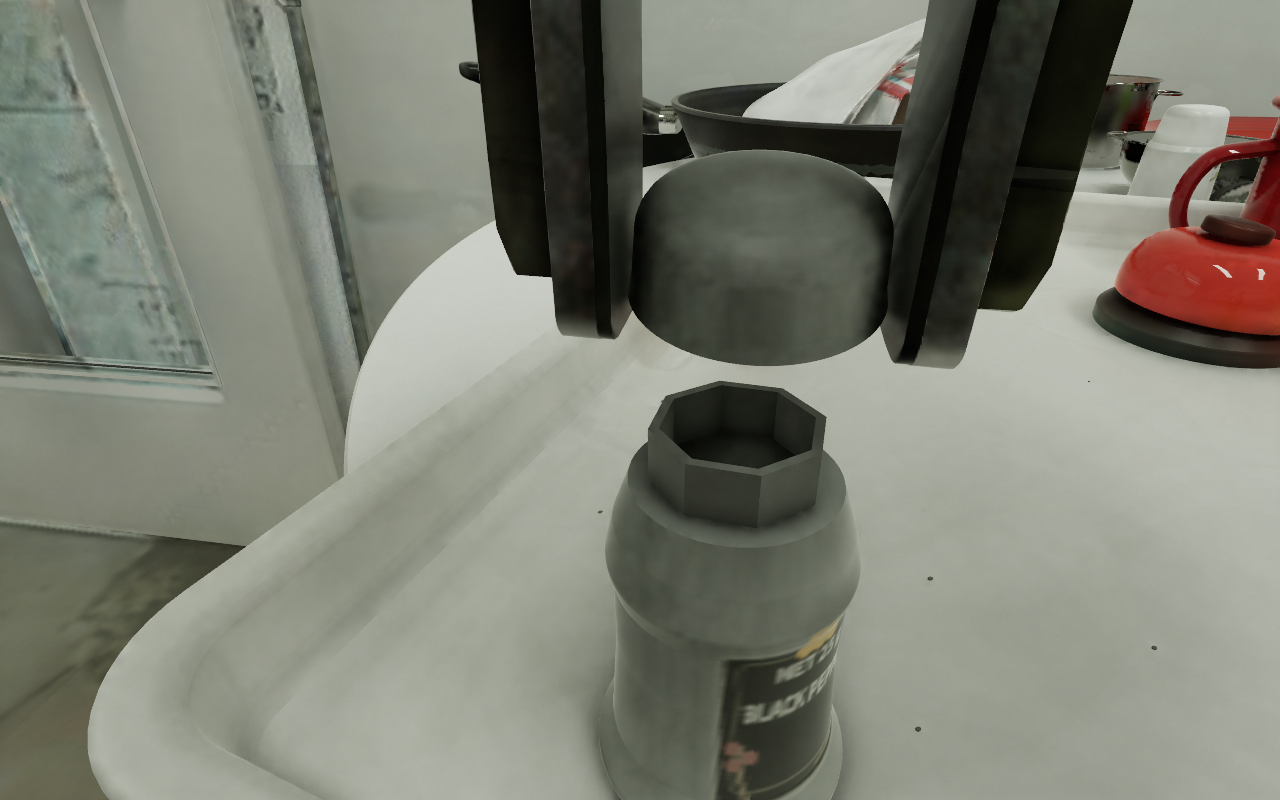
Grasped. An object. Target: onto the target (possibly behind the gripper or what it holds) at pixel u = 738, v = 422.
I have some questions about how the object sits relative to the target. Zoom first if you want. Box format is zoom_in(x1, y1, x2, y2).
zoom_in(490, 120, 950, 580)
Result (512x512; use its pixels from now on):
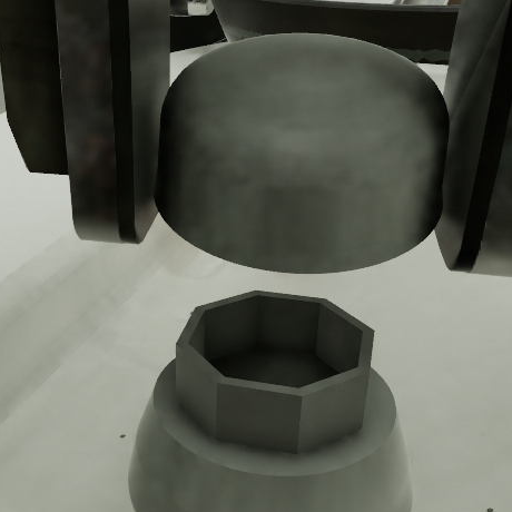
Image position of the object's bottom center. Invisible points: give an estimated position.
[295, 185]
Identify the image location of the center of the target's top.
[276, 337]
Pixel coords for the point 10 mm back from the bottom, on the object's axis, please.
[303, 100]
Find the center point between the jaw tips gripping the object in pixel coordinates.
[292, 225]
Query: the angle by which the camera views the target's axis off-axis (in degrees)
59 degrees
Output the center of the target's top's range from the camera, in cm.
9.6 cm
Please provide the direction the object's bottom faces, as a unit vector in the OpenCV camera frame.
[0.03, 0.75, 0.66]
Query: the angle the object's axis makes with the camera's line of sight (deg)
58 degrees
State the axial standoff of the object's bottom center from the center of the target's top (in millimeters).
20.4 mm
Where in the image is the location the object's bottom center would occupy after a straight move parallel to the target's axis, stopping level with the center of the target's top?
[283, 343]
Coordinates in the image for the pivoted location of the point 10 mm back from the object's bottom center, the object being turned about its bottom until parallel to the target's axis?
[301, 93]
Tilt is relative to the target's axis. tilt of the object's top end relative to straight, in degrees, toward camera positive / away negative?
+12°
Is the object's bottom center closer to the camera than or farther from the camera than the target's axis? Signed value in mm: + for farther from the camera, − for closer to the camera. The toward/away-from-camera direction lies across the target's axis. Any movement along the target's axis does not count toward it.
-1.5
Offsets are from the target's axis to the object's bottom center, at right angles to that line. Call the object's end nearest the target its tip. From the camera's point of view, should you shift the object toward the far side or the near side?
The far side
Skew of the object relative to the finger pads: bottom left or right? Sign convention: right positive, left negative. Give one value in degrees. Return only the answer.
0
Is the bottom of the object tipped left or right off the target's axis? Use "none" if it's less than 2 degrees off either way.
none
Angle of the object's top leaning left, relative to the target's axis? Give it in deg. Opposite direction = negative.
-1
